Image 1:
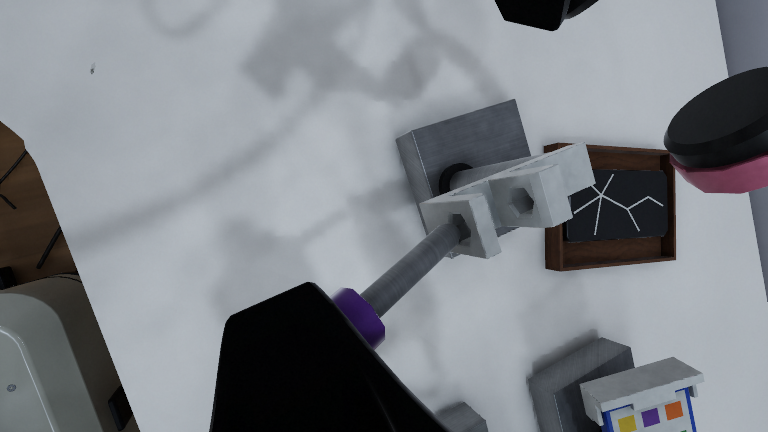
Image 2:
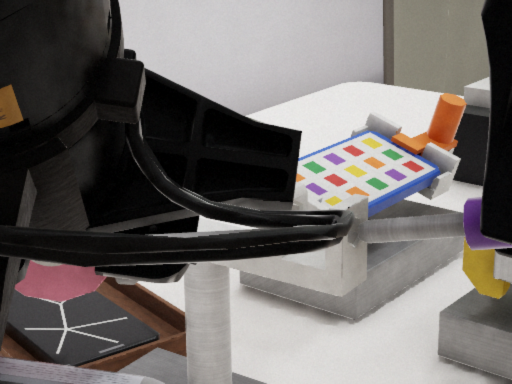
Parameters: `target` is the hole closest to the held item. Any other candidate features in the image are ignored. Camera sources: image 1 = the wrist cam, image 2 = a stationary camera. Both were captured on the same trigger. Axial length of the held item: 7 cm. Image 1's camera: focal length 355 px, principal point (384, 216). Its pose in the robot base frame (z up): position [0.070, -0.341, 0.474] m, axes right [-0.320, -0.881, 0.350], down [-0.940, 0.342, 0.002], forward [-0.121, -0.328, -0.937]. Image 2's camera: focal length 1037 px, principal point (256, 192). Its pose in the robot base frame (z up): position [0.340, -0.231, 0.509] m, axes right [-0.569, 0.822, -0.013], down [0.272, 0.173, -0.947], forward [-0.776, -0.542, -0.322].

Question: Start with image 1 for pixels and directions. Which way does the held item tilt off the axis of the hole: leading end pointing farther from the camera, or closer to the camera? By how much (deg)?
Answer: Farther, 8 degrees
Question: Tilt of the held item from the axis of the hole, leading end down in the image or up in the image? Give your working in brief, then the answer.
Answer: Leading end at (453, 230)
30 mm back along its center line: (385, 292)
If it were straight, that would be at (365, 268)
The difference has a component of 29.2 px down in the image
At about 3.7 px/mm, that's 29.2 / 3.7 = 7.9 mm
Its back end leans asin(7.9 / 30) = 15° that way, so its leading end points up in the image
Answer: Up
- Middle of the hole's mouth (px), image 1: (458, 228)
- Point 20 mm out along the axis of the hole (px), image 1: (402, 253)
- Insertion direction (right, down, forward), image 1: [0.88, -0.34, 0.33]
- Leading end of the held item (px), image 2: (359, 232)
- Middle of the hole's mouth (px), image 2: (355, 230)
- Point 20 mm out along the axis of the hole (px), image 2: (407, 242)
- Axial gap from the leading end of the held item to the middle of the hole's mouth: 1.9 mm
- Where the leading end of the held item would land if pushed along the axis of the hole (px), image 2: (355, 231)
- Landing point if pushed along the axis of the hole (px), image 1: (458, 228)
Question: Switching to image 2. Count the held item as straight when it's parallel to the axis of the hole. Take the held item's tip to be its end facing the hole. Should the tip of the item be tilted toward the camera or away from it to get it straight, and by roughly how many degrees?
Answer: Away from the camera, 7°
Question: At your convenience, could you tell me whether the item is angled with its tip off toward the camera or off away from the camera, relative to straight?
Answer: Toward
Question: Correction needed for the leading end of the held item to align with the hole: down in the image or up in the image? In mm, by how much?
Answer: Up, 0.3 mm
